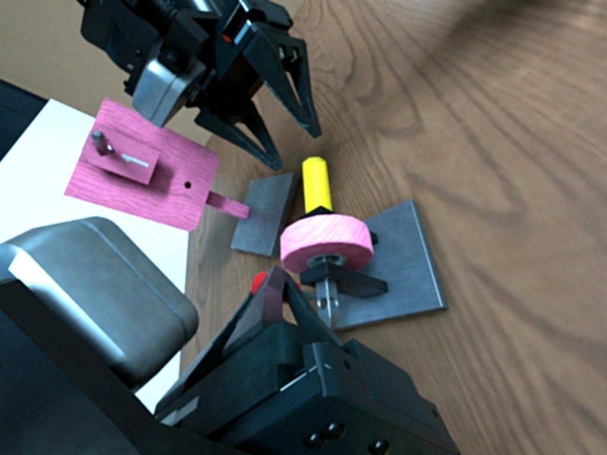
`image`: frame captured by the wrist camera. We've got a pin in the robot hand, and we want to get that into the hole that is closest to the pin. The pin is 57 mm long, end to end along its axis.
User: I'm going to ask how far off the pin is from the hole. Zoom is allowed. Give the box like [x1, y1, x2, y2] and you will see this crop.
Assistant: [270, 230, 370, 330]
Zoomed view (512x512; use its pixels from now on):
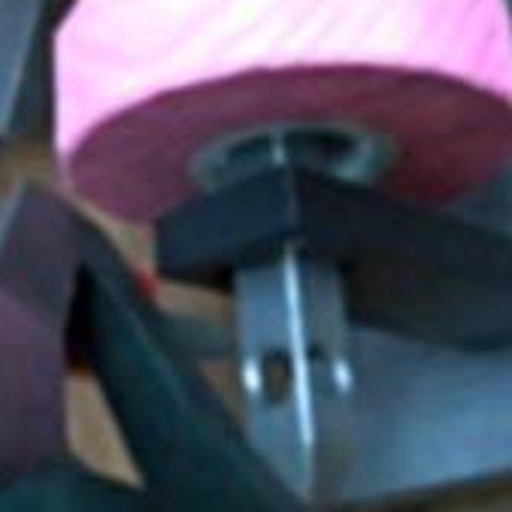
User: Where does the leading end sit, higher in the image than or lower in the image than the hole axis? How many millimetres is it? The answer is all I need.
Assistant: Higher, 2.7 mm
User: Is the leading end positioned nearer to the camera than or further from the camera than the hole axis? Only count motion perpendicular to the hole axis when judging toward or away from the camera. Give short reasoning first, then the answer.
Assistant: Leading end at (233, 347), hole at (270, 374)
Gap along the axis ≈ 2.3 mm
Pushed straight in, it lands at (244, 349)
Its miss has a component of 30.8 px further from the camera
Scale that way ≈ 5.14 px/mm
Offset = 30.8 / 5.14 = 6.0 mm
=> Further
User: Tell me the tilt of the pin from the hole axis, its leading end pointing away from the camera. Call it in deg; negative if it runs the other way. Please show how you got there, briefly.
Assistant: If it were straight, the pin would be seen about 45° from end-on
It's seen about 35° from end-on
Its rear end leans 45 - 35 = 10° nearer to the camera, so its leading end points further from the camera
=> 10
